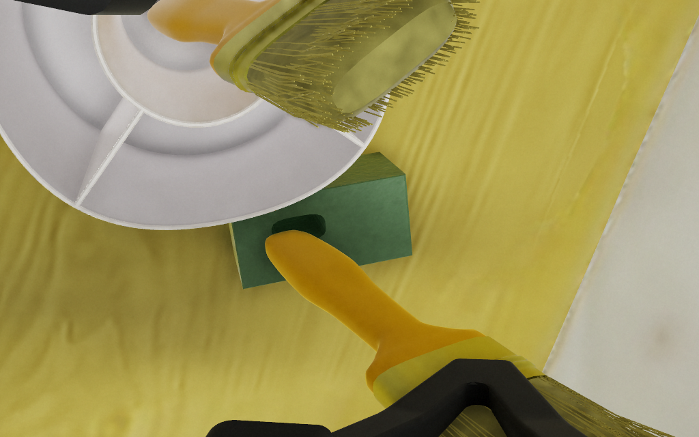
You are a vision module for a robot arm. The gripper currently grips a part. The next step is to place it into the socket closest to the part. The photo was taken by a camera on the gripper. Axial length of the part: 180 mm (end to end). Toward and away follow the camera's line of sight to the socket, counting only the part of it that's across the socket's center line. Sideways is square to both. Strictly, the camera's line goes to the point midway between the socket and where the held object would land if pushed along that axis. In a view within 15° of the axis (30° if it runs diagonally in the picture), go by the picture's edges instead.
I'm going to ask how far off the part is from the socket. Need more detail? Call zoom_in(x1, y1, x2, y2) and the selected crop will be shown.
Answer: zoom_in(170, 180, 370, 380)
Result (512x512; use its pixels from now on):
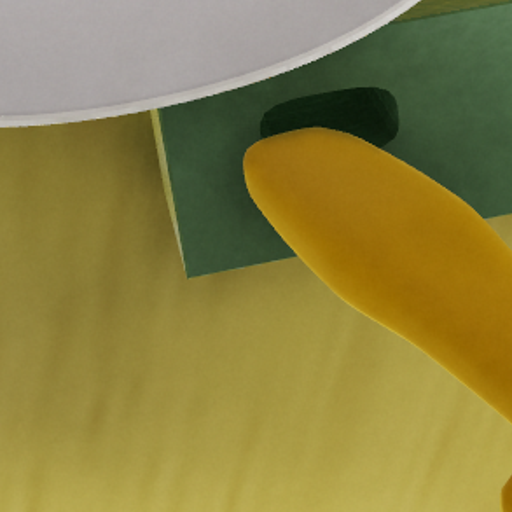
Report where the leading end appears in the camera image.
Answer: (281, 148)
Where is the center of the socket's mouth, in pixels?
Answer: (330, 125)
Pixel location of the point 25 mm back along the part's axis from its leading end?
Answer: (342, 198)
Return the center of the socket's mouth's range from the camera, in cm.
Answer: 30.0 cm
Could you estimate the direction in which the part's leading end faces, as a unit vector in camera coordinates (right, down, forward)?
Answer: [-0.43, -0.27, 0.86]
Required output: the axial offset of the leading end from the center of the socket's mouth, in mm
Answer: 7
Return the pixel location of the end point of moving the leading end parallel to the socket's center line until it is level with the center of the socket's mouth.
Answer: (274, 132)
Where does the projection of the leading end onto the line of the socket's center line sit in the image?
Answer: (338, 141)
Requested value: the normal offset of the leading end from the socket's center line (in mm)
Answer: 9
